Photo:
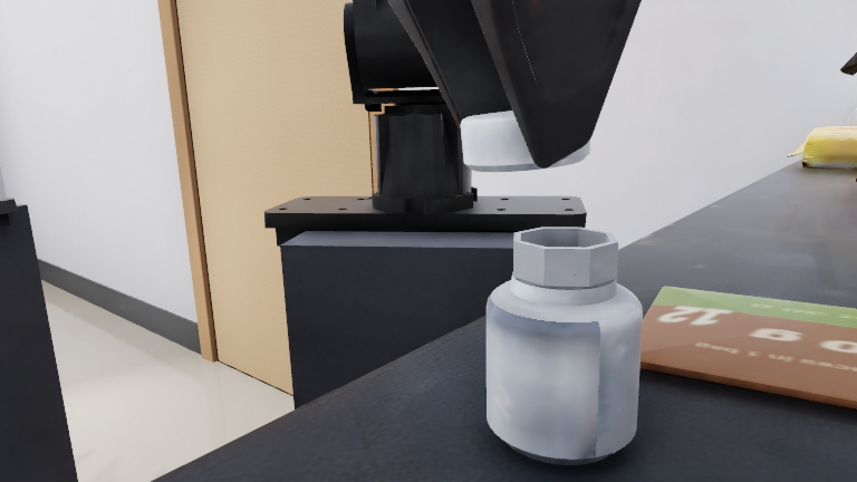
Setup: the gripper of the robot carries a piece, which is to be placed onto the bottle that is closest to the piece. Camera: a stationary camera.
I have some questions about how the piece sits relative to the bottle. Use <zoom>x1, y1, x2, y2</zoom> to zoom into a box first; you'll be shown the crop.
<zoom>400, 40, 670, 310</zoom>
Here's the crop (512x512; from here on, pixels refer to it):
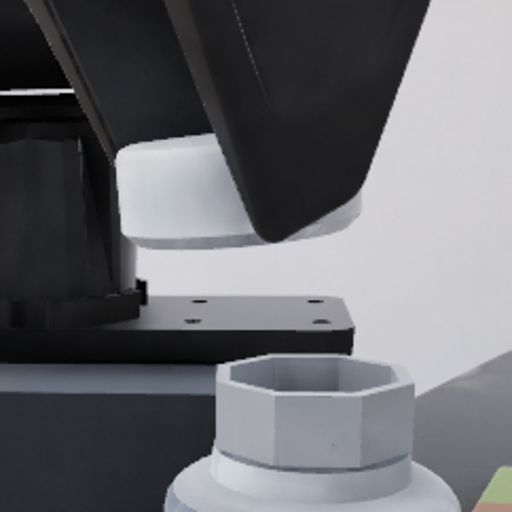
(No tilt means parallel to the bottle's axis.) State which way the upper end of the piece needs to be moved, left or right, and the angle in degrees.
Right, 4 degrees
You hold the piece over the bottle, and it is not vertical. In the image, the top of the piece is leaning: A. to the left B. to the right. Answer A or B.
A
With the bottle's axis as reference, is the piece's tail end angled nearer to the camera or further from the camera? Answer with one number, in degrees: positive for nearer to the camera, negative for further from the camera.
+1
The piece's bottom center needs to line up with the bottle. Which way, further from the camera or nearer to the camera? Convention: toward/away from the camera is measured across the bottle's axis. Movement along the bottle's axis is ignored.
Nearer
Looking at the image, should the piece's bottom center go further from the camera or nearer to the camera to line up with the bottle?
Nearer
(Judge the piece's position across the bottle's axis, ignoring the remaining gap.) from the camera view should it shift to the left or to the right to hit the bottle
to the right
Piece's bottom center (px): (241, 234)
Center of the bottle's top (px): (311, 373)
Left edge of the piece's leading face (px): (124, 243)
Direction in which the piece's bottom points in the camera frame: [0.11, 0.97, 0.23]
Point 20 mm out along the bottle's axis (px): (316, 187)
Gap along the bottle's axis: 14.3 mm
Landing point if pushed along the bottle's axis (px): (240, 356)
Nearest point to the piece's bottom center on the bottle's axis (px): (314, 241)
